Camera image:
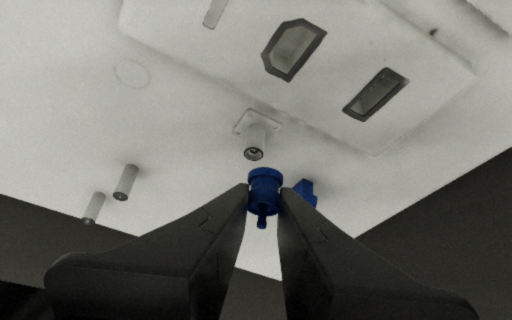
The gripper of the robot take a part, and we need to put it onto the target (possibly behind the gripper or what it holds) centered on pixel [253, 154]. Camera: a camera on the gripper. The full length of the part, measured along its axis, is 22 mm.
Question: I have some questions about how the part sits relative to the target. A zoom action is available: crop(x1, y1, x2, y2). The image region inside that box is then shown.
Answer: crop(210, 130, 330, 250)
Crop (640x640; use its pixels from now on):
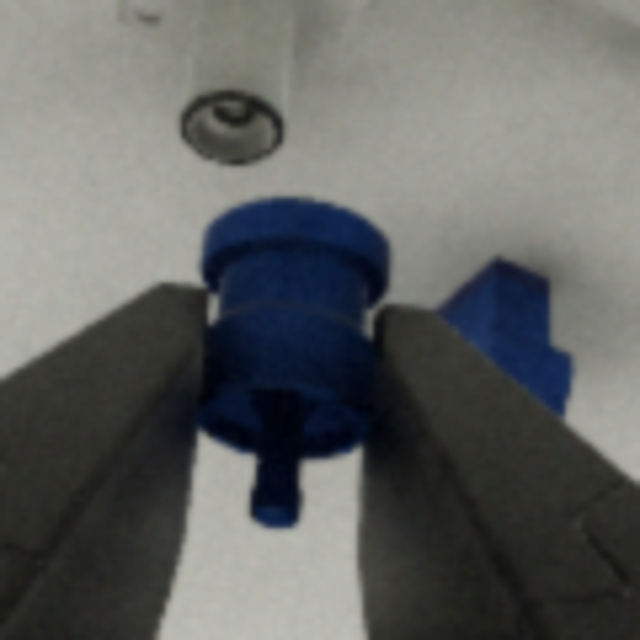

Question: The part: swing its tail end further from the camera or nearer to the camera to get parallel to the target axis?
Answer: nearer
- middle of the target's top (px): (231, 132)
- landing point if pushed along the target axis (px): (305, 144)
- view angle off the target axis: 48°
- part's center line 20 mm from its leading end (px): (275, 490)
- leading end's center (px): (297, 242)

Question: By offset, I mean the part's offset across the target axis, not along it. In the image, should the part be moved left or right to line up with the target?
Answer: Left
